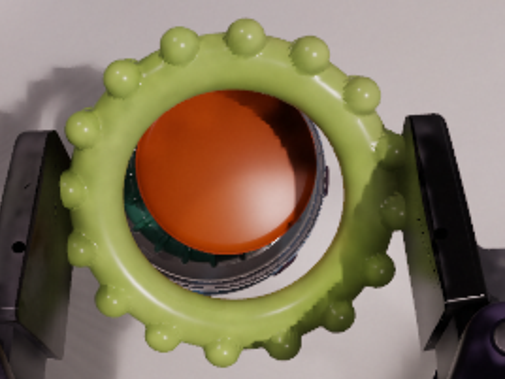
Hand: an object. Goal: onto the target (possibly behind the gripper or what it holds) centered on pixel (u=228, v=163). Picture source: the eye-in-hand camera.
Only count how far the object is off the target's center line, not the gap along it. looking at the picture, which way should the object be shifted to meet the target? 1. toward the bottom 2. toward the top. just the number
2
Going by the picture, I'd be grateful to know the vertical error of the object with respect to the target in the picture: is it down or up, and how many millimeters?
Down, 6 mm
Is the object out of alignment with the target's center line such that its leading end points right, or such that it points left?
right
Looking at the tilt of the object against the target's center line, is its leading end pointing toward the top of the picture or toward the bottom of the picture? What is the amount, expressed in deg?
15° up
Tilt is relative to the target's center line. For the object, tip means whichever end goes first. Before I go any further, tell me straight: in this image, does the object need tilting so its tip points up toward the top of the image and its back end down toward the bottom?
No
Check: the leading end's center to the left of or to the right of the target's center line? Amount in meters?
0.000 m
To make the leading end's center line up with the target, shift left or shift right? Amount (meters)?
0.000 m
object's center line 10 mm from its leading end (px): (233, 203)
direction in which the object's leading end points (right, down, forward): [0.03, -0.04, 1.00]
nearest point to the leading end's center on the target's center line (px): (232, 161)
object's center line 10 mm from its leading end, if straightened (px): (238, 190)
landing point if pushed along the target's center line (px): (229, 190)
